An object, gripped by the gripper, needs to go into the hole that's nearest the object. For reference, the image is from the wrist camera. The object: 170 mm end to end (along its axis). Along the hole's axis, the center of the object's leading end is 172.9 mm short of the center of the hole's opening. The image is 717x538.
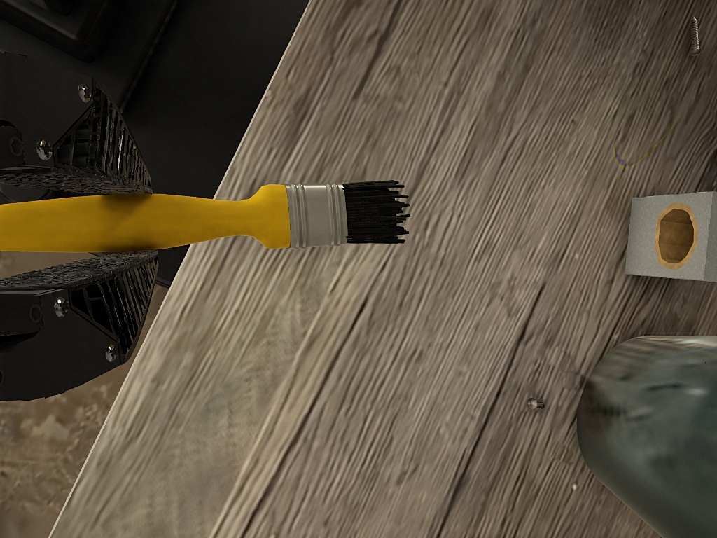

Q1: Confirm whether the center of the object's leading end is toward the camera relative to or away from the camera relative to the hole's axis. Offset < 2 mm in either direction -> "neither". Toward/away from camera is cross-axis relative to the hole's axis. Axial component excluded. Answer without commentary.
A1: Toward

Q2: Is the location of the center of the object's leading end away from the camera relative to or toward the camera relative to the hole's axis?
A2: Toward

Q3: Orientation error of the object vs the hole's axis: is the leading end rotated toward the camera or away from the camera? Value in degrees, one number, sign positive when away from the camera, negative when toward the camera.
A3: 13

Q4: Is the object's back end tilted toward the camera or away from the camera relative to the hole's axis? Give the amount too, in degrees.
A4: Toward, 13 degrees

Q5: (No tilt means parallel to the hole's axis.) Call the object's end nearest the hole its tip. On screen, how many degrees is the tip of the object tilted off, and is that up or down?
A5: 7°, up

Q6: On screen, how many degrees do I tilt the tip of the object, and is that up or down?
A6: 7°, down

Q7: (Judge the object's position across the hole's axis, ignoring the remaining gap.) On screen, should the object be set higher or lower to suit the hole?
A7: higher

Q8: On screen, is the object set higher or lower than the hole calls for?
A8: lower

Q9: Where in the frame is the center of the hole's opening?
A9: (676, 235)

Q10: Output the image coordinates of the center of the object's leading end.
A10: (400, 211)

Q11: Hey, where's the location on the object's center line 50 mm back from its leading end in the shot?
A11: (300, 215)

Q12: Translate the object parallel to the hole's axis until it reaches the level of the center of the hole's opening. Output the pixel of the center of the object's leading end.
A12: (681, 243)
